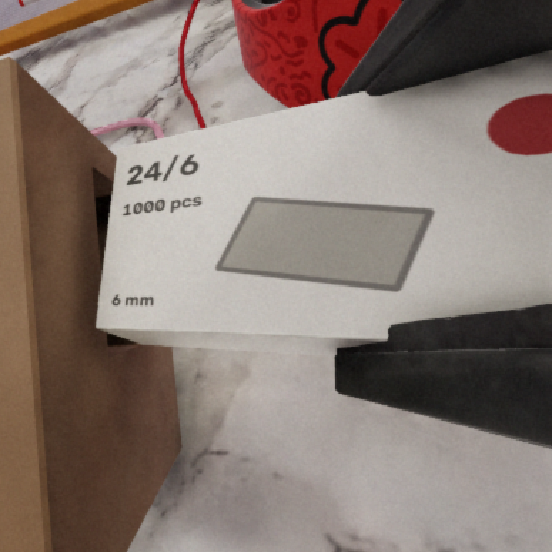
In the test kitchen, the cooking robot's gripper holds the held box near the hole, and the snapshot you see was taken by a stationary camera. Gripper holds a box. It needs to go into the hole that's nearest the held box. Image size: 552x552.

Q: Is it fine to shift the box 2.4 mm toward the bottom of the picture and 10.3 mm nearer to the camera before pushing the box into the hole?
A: Not yet. That move goes the wrong way. Tilt the box's rear end 3.4° toward the top of the picture and 10.9° further from the camera, pivoting on its leading end. Turn it 14.8° anticlockwise, as seen from its rear end. Shift the box 2.4 mm toward the bottom of the picture and 10.3 mm further from the camera. Then push it straight in.
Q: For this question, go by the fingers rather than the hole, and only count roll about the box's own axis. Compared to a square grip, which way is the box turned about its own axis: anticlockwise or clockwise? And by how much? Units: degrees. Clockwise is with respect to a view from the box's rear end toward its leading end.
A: 2.4° clockwise
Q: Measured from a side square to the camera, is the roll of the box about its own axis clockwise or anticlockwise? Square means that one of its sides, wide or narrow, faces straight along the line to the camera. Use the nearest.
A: clockwise
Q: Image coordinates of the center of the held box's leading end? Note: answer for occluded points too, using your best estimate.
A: [129, 249]
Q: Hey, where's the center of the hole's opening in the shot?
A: [118, 263]
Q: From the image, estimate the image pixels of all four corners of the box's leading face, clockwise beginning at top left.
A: [116, 147], [155, 190], [140, 344], [93, 328]
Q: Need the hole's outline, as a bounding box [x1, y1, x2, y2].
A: [91, 165, 140, 357]
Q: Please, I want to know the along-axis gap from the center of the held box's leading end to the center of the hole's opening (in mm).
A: 5.7
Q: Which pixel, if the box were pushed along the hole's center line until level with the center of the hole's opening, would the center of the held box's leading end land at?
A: [98, 253]
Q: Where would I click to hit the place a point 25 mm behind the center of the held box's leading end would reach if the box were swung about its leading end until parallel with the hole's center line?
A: [289, 226]
